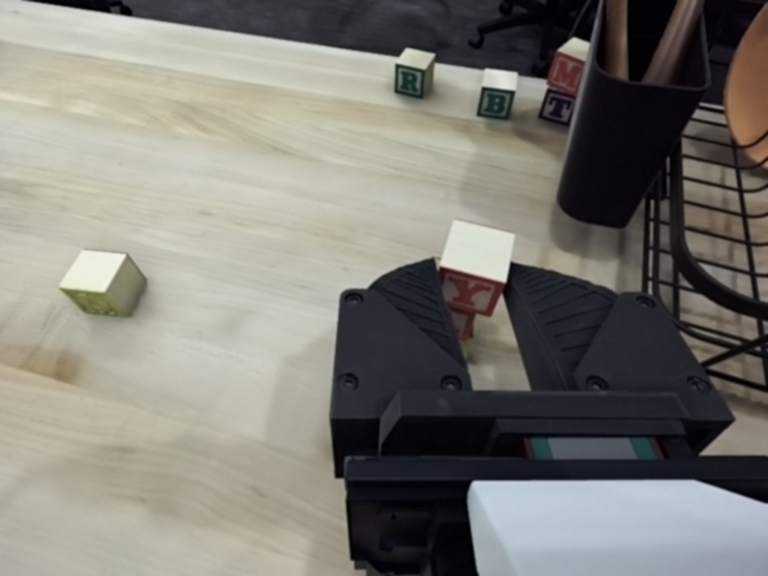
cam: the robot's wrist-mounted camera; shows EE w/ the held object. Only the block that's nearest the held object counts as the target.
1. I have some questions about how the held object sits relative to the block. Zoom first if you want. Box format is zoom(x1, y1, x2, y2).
zoom(380, 220, 570, 410)
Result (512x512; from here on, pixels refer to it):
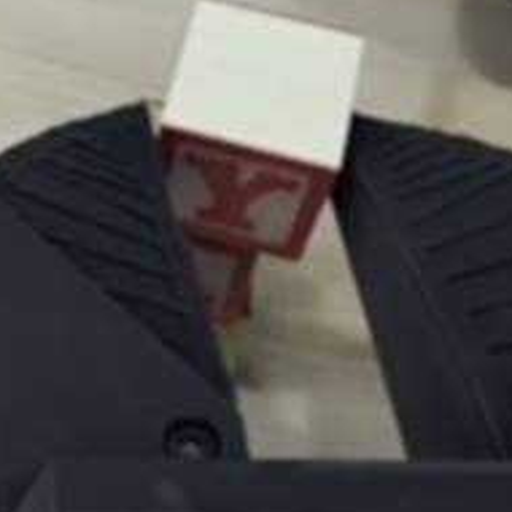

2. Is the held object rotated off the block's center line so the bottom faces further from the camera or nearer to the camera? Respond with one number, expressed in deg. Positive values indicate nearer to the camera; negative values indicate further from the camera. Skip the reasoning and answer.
-1

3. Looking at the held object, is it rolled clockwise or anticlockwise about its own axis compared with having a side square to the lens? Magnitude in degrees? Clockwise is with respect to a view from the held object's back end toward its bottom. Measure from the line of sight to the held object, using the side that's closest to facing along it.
3° anticlockwise

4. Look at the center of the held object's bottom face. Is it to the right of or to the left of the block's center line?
right

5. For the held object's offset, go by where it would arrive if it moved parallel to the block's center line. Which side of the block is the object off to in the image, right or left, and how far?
Right, 7.4 mm

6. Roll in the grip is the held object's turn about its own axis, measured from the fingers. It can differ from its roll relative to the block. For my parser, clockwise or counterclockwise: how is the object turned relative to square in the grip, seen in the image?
clockwise

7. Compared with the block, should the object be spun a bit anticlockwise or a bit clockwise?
anticlockwise

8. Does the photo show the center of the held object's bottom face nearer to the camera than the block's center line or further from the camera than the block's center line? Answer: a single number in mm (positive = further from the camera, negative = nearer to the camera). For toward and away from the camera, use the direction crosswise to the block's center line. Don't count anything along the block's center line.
-2.0

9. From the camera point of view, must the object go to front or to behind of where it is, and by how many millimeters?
To behind, 2.0 mm
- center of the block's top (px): [195, 171]
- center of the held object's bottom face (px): [234, 176]
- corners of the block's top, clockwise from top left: [135, 95], [282, 126], [260, 254], [102, 218]
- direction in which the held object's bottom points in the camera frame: [-0.02, 0.56, 0.83]
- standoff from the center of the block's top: 4.2 mm
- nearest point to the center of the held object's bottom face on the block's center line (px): [198, 158]
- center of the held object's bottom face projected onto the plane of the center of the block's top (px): [231, 189]
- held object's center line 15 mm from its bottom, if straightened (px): [248, 127]
